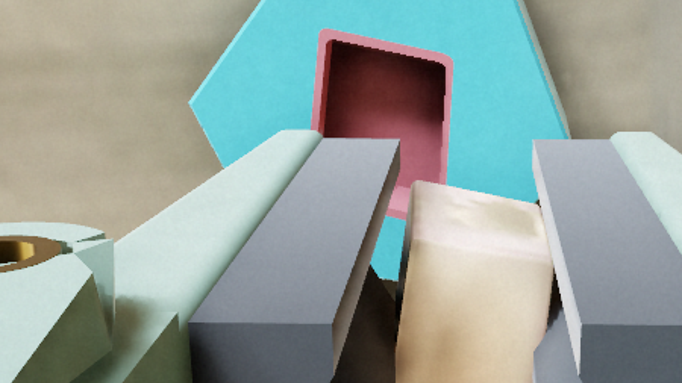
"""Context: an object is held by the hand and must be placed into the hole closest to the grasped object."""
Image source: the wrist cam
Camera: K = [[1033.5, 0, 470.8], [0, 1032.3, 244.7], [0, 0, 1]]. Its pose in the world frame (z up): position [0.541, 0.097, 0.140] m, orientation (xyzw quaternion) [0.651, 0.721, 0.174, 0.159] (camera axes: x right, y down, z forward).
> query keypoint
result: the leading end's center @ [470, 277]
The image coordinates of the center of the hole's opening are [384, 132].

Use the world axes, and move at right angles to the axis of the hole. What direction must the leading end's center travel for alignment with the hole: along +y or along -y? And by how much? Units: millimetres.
11.5 mm -y
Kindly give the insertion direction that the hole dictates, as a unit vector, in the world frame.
[0.00, 0.00, -1.00]
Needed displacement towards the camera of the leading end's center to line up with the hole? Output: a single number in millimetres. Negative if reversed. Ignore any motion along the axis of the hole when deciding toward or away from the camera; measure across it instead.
3.4
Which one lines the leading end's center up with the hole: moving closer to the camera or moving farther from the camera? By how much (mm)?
3.4 mm closer
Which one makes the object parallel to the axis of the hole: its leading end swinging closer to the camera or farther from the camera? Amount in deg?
1 degree closer
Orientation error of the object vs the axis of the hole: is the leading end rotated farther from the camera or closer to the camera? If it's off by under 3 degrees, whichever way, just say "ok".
ok
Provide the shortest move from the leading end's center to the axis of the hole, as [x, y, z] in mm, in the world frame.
[-3.6, -11.5, 0.0]
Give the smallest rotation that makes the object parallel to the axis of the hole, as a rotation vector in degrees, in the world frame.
[0, 1, 0]
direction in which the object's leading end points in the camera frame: [0.01, -0.45, 0.89]
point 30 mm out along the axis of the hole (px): [361, 239]
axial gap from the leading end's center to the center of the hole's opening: 29.3 mm
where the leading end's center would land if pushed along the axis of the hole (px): [471, 167]
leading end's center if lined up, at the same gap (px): [361, 236]
